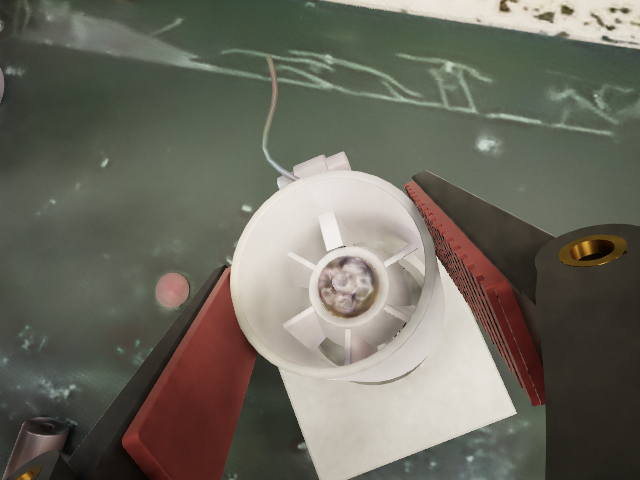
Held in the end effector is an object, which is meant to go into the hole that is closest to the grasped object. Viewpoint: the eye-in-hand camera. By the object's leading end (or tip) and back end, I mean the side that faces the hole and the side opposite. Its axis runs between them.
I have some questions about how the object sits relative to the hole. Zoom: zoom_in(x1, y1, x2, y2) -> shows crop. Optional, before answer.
zoom_in(230, 170, 500, 440)
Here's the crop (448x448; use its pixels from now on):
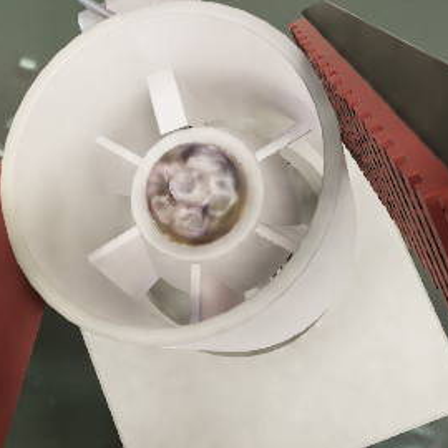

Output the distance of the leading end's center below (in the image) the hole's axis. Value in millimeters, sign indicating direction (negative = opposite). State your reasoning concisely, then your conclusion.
Leading end at (230, 223), hole at (232, 242)
Gap along the axis ≈ 21.0 mm
Pushed straight in, it lands at (227, 221)
Its miss has a component of 21.2 px up in the image
Scale that way ≈ 3.92 px/mm
Offset = 21.2 / 3.92 = 5.4 mm
So: -5.4

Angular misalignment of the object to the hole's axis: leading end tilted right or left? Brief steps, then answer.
Leading end at (230, 223)
50 mm back along its center line: (166, 167)
If it were straight, that would be at (242, 232)
The difference has a component of 74.7 px left
At about 6.18 px/mm, that's 74.7 / 6.18 = 12.1 mm
Its back end leans asin(12.1 / 50) = 14° that way, so its leading end points right
So: right

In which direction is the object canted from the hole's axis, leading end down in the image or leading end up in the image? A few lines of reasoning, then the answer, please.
Leading end at (230, 223)
50 mm back along its center line: (166, 167)
If it were straight, that would be at (242, 232)
The difference has a component of 65.6 px up in the image
At about 6.21 px/mm, that's 65.6 / 6.21 = 10.6 mm
Its back end leans asin(10.6 / 50) = 12° that way, so its leading end points down in the image
So: down
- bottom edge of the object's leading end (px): (226, 351)
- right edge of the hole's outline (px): (346, 242)
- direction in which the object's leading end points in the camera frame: [0.32, 0.32, 0.89]
